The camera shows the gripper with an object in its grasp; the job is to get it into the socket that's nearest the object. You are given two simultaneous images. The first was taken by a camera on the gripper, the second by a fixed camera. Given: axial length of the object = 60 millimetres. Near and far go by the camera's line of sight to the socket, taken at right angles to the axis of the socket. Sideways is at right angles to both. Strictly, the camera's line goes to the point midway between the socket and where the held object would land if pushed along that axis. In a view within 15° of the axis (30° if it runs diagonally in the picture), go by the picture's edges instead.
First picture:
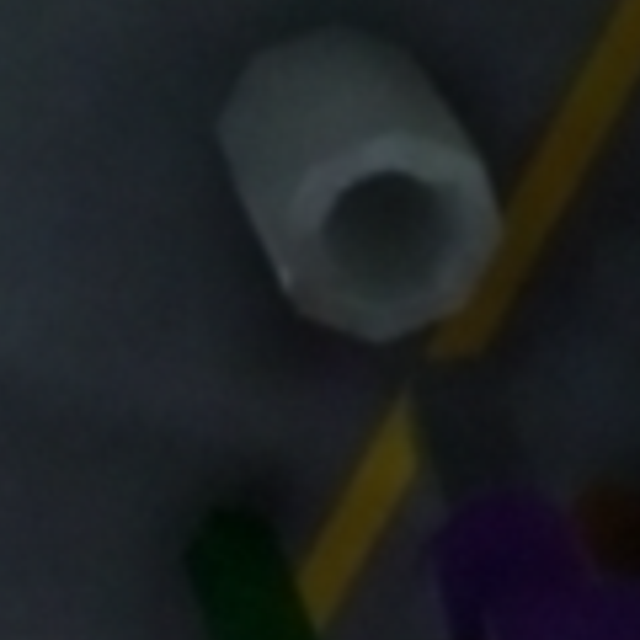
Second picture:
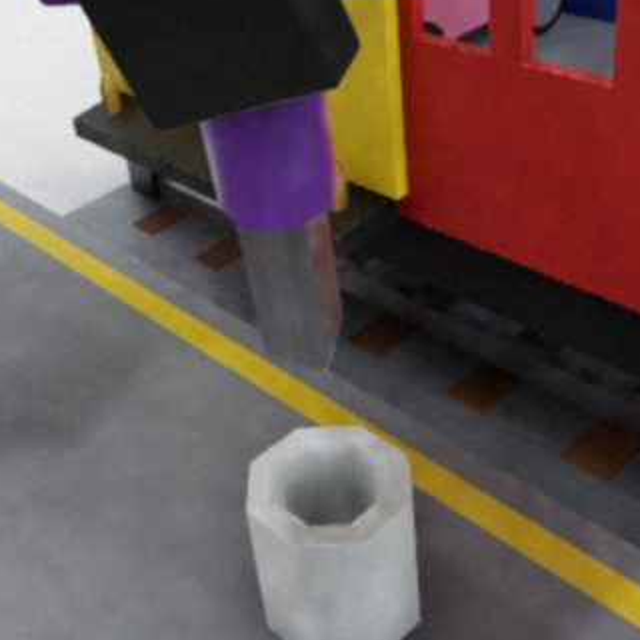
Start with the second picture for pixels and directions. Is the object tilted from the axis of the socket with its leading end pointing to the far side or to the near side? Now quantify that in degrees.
Far side, 7 degrees

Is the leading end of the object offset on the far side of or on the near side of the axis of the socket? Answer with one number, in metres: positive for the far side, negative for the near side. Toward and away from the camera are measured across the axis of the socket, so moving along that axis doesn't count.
-0.002

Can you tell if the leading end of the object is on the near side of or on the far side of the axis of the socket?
Near side

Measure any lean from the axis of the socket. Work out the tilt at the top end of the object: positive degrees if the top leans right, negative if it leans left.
-2°

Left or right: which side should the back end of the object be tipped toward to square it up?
Right
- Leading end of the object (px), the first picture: (444, 381)
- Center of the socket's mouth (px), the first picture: (390, 238)
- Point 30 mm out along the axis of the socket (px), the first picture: (491, 413)
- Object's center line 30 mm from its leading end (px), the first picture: (519, 603)
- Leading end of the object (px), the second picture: (308, 353)
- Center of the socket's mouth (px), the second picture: (328, 481)
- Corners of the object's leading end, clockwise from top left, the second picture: (287, 332), (340, 335), (329, 376), (274, 371)
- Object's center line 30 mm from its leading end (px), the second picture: (270, 151)
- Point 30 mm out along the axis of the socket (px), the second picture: (305, 302)
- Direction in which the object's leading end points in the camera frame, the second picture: [0.17, 0.77, 0.62]
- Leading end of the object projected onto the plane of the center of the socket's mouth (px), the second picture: (326, 493)
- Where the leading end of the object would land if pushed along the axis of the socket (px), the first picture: (368, 244)
